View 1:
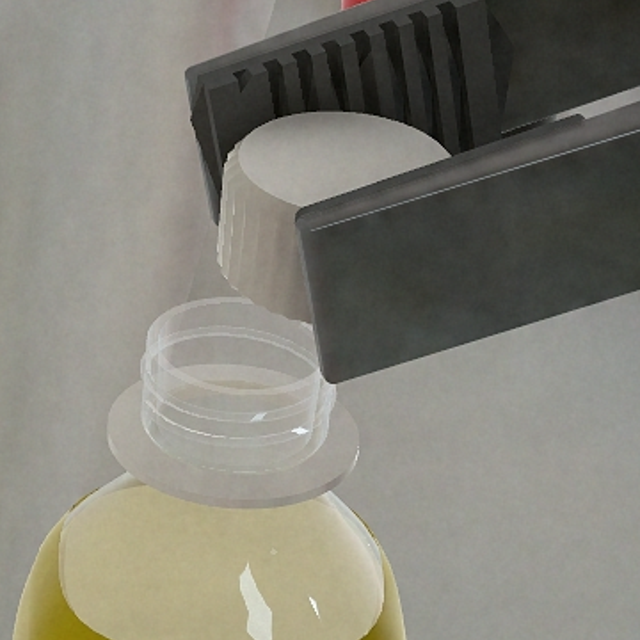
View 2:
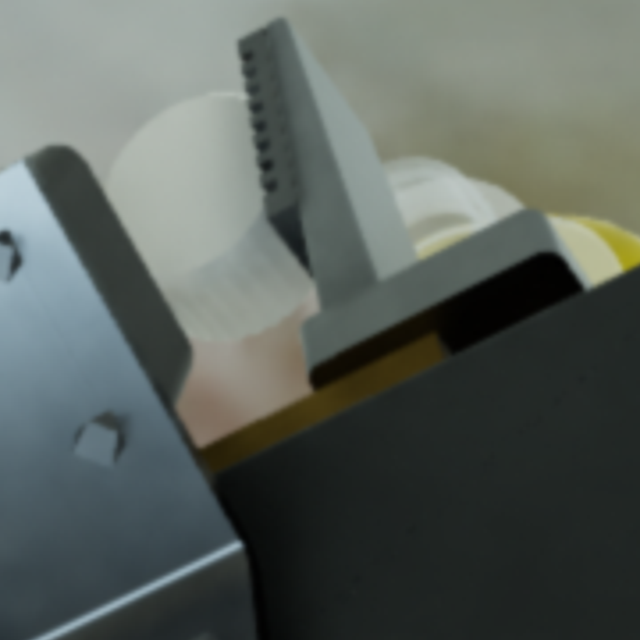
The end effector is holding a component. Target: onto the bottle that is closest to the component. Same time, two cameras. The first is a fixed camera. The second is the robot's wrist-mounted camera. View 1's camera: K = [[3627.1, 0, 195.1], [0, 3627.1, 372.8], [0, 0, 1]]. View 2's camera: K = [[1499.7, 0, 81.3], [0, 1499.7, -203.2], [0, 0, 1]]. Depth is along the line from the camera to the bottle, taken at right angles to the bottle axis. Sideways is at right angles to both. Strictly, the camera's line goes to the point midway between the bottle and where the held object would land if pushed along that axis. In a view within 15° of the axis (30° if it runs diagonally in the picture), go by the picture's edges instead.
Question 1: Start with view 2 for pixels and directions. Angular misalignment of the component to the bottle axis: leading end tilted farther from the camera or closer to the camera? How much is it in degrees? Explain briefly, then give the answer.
If it were straight, the component would be seen about 42° from end-on
It's seen about 43° from end-on
Its tail end leans 43 - 42 = 1° farther from the camera, so its leading end points closer to the camera
Final answer: closer, 1°
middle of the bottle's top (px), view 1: [241, 345]
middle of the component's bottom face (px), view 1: [336, 268]
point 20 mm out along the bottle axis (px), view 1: [253, 213]
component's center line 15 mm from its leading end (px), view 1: [346, 164]
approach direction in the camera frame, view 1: [-0.07, 0.85, 0.52]
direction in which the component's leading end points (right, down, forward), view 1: [-0.06, 0.85, 0.52]
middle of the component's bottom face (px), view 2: [242, 240]
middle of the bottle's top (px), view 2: [398, 233]
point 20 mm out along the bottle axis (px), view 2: [337, 160]
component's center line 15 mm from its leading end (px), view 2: [188, 182]
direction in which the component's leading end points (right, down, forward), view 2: [0.54, 0.66, 0.52]
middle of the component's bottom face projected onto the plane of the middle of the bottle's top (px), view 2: [309, 311]
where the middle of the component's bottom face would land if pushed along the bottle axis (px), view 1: [321, 404]

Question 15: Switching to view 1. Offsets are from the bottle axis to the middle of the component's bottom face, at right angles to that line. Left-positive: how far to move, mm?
11.2 mm

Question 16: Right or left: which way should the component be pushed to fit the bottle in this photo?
It should be pushed to the left.
